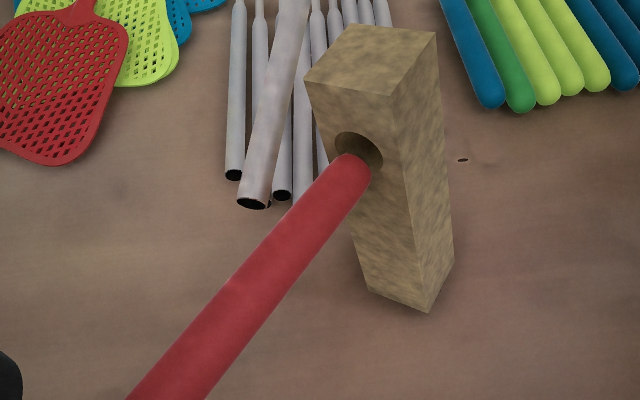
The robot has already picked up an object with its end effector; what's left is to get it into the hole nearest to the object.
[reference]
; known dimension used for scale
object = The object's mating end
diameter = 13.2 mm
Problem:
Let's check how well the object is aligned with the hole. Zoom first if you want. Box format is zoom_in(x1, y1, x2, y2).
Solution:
zoom_in(230, 90, 450, 310)
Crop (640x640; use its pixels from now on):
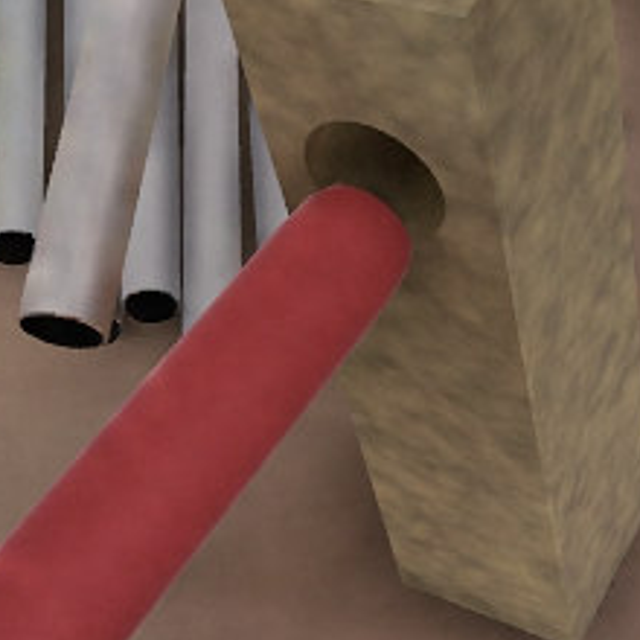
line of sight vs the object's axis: 57°
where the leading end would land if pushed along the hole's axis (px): (371, 217)
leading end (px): (365, 225)

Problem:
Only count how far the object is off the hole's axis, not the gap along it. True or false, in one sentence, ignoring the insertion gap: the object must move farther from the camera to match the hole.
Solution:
False, it must not move farther from the camera.

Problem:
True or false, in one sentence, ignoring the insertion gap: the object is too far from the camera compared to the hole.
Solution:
True, it is too far from the camera.
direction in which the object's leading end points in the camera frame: [0.56, -0.68, 0.47]
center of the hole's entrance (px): (373, 182)
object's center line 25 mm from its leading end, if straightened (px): (236, 410)
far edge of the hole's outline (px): (348, 219)
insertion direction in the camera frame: [0.51, -0.71, 0.48]
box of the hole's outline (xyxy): [304, 121, 445, 240]
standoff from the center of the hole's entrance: 1 mm
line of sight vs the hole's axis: 55°
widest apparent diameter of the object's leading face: 119 px
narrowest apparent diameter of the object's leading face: 66 px
